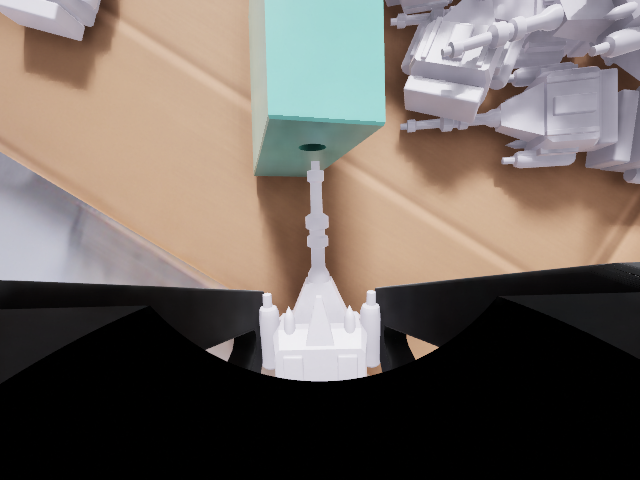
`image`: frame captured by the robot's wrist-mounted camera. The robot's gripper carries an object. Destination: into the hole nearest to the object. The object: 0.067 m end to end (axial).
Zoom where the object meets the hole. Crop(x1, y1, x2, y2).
crop(240, 120, 390, 270)
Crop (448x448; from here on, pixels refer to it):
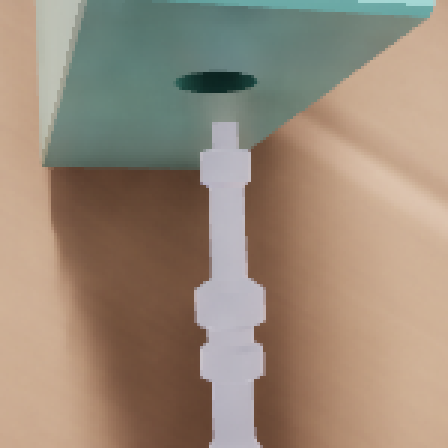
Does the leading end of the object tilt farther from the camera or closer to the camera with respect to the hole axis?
closer
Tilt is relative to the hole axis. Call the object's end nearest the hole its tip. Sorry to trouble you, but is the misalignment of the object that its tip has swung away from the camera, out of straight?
No
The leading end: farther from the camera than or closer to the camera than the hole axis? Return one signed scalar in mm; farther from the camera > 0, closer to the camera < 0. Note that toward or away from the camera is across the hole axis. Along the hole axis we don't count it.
5.7
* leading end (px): [224, 122]
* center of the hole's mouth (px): [216, 82]
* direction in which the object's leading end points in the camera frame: [-0.03, -0.98, -0.22]
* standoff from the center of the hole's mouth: 2.0 mm
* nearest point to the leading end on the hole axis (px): [216, 107]
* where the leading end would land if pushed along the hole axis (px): [223, 99]
